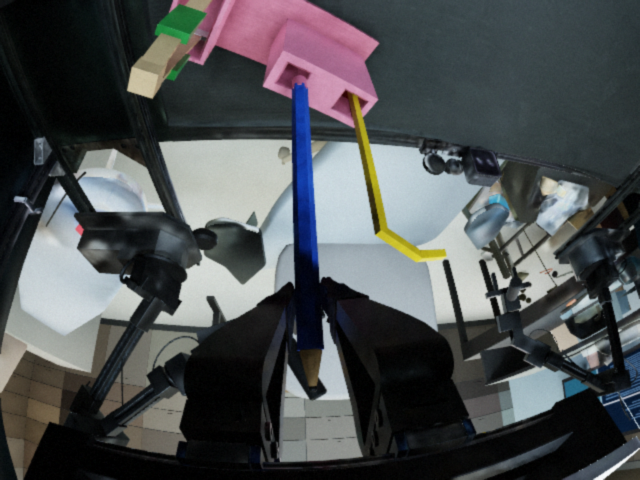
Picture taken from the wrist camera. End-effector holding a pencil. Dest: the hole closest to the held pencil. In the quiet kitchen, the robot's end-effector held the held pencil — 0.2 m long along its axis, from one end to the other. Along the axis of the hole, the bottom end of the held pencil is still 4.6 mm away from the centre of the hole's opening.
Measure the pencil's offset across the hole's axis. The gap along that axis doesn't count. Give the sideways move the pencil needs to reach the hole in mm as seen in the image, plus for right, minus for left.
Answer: -4.9 mm
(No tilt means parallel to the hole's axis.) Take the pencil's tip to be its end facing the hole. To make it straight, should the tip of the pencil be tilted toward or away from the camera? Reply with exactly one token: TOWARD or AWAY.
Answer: AWAY
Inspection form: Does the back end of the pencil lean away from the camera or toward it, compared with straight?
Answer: The back end leans 6° away from the camera.
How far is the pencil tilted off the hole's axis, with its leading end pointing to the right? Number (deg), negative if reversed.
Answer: -1
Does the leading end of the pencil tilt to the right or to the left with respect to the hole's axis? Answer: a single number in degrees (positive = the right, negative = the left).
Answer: -1
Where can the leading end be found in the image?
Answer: [299, 80]
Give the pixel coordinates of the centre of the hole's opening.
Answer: [292, 78]
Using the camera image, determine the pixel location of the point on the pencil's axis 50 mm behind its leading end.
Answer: [300, 124]
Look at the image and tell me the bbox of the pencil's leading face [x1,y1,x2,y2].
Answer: [292, 74, 306, 86]
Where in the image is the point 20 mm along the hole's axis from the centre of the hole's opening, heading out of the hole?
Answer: [292, 90]
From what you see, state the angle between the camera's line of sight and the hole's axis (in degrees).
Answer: 27 deg
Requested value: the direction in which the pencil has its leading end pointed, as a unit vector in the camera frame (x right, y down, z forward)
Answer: [-0.06, -0.89, 0.45]
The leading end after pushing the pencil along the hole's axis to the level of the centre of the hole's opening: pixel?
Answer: [299, 77]
